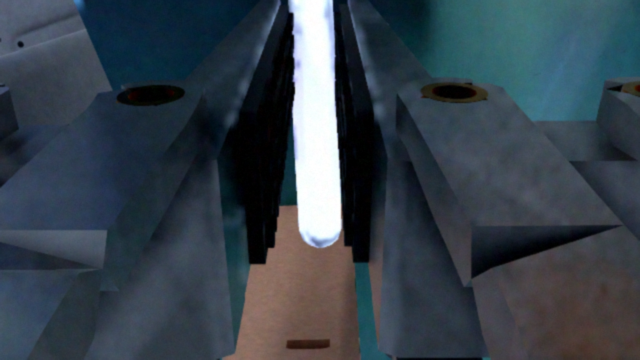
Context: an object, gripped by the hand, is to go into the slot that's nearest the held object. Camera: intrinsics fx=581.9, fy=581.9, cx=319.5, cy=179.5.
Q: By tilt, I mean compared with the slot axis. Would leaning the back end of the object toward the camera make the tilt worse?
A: No

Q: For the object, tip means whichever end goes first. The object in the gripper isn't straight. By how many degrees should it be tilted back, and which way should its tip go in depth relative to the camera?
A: 8.6°, tip away from the camera

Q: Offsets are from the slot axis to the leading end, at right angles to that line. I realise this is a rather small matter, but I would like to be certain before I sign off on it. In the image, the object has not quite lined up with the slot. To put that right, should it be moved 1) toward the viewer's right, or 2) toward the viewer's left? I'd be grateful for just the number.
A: 2

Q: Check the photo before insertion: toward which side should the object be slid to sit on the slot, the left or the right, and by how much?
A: The left, 4.7 mm

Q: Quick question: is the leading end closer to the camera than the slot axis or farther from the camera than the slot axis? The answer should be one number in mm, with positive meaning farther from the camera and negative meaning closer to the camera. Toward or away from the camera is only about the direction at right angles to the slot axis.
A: 2.1

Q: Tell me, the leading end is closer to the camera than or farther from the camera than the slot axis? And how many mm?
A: 2.1 mm farther
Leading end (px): (320, 246)
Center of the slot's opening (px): (308, 344)
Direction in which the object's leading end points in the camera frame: [0.04, 0.97, 0.23]
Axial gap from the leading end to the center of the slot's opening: 27.5 mm
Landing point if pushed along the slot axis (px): (325, 338)
